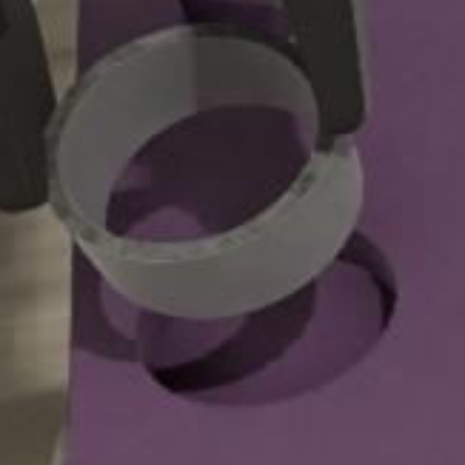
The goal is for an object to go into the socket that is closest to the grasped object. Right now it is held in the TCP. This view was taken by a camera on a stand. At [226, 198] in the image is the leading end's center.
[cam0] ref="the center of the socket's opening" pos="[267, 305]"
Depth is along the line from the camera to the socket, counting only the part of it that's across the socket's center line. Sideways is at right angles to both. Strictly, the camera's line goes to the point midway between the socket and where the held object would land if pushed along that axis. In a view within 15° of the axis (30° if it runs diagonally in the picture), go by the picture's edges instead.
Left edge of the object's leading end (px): [90, 250]
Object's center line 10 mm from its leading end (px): [193, 140]
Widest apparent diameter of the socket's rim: 268 px
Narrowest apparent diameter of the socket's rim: 177 px
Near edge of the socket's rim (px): [301, 394]
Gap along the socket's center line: 16.1 mm
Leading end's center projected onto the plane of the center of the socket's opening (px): [266, 306]
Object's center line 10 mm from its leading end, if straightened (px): [197, 121]
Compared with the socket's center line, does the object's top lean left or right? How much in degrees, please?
Left, 6 degrees
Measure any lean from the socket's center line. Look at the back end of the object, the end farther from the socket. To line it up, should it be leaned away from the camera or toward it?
Away
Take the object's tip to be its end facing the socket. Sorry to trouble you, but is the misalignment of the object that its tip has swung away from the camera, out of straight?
Yes
